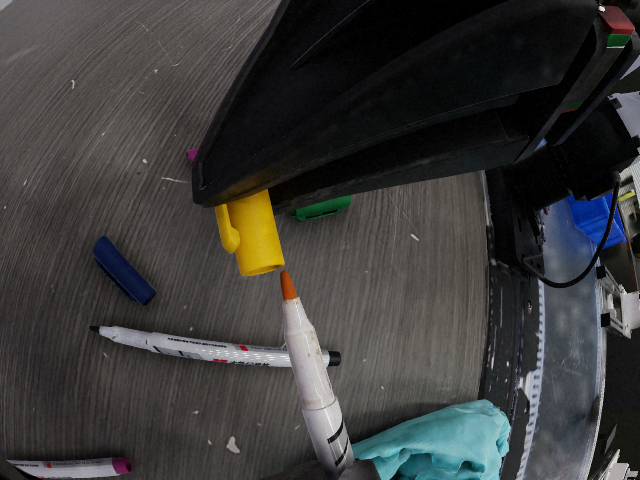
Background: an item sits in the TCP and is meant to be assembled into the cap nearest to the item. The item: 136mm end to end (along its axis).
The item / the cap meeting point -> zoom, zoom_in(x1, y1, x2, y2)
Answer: zoom_in(200, 250, 340, 390)
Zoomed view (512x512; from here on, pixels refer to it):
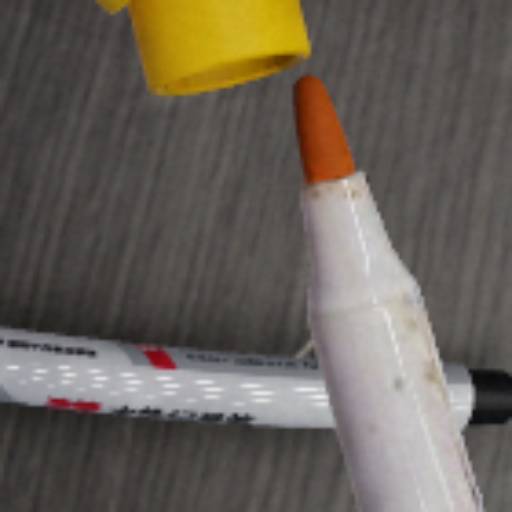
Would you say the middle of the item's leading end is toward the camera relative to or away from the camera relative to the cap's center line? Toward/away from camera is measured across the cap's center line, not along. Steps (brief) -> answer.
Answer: Leading end at x=305, y=75, cap at x=230, y=75
Gap along the axis ≈ 0.6 mm
Pushed straight in, it lands at x=302, y=66
Its miss has a component of 9.4 px away from the camera
Scale that way ≈ 1.98 px/mm
Offset = 9.4 / 1.98 = 4.7 mm
Answer: Away
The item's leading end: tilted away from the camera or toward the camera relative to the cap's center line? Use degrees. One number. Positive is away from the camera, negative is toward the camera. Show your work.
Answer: Leading end at x=305, y=75
20 mm back along its center line: x=376, y=352
If it were straight, that would be at x=383, y=355
The difference has a component of 3.6 px away from the camera
At about 2.36 px/mm, that's 3.6 / 2.36 = 1.5 mm
Its tail end leans asin(1.5 / 20) = 4° that way, so its leading end points toward the camera
Answer: -4
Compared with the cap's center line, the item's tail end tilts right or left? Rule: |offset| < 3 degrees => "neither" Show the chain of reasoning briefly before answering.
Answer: Leading end at x=305, y=75
20 mm back along its center line: x=376, y=352
If it were straight, that would be at x=383, y=355
The difference has a component of 5.1 px left
At about 14.52 px/mm, that's 5.1 / 14.52 = 0.4 mm
Its tail end leans asin(0.4 / 20) = 1° that way, so its leading end points right
Answer: neither
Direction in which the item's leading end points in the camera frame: [-0.24, -0.96, 0.12]
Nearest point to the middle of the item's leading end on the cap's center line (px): x=232, y=84
